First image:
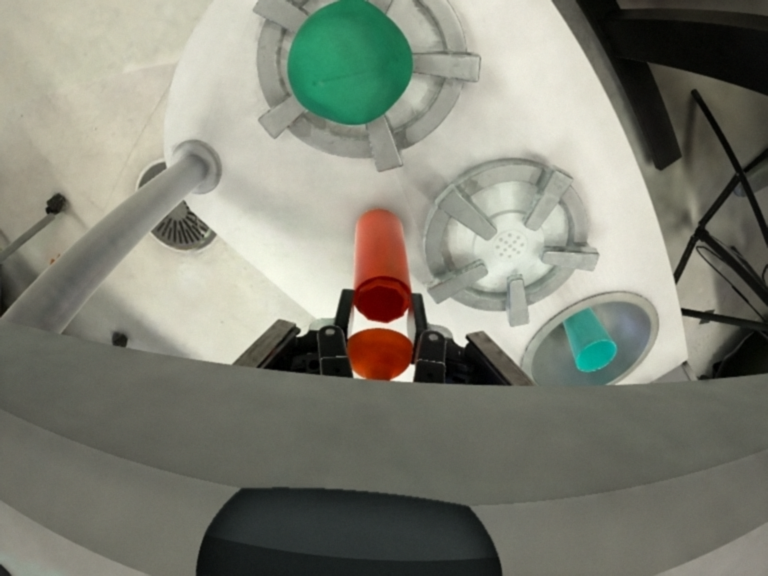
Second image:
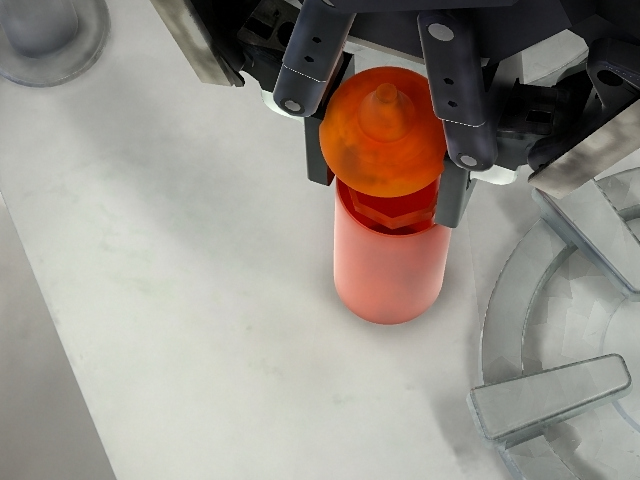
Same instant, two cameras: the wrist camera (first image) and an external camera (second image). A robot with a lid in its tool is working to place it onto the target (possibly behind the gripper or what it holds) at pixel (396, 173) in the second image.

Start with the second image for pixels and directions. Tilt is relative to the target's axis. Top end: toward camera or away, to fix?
away

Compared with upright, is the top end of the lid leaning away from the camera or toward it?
toward

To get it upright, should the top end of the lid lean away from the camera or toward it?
away

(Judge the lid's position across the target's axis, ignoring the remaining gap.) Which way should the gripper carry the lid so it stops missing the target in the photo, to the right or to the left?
It should carry it to the right.

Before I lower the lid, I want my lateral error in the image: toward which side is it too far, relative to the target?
The left.

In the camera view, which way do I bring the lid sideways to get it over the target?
To the right

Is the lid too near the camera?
Yes

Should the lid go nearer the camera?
No
